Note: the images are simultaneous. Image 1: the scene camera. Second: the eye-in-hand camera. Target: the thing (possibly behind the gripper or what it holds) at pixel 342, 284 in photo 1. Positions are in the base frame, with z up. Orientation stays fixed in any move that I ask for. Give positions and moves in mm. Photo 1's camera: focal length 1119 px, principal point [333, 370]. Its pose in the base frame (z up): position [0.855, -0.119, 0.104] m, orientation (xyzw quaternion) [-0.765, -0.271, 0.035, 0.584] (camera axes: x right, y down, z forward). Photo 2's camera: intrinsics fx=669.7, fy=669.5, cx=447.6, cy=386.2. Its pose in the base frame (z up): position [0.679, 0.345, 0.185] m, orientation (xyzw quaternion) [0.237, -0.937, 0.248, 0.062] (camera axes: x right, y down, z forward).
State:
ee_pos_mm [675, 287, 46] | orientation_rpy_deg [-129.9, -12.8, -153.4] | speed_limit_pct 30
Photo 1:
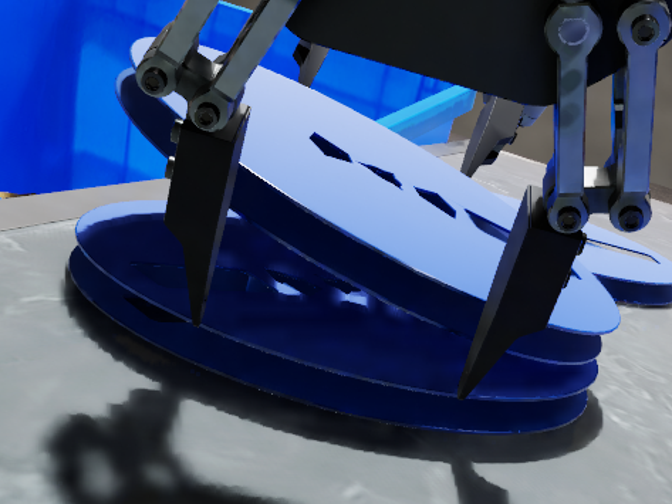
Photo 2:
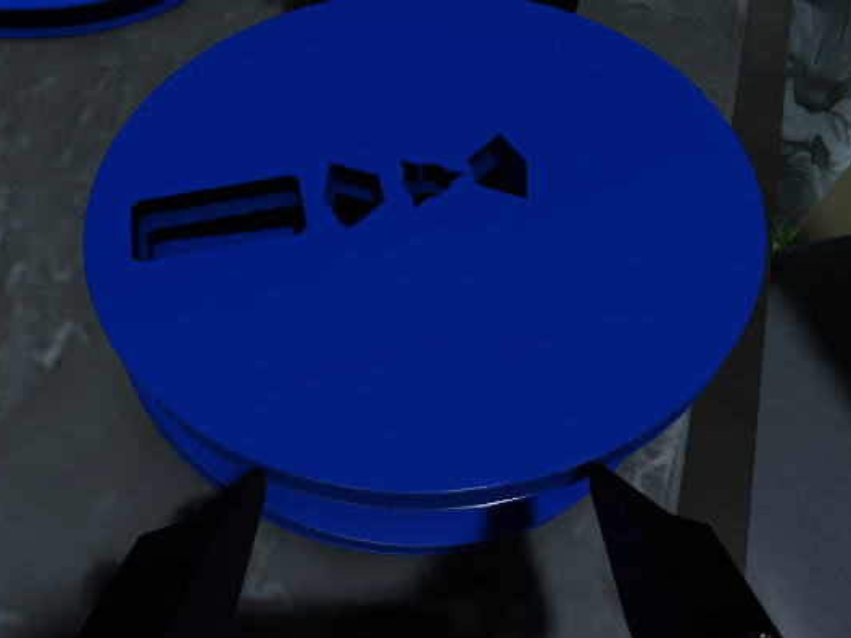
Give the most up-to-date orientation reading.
[-129.9, -12.8, -153.4]
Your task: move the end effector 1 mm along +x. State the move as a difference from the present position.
[1, 0, 0]
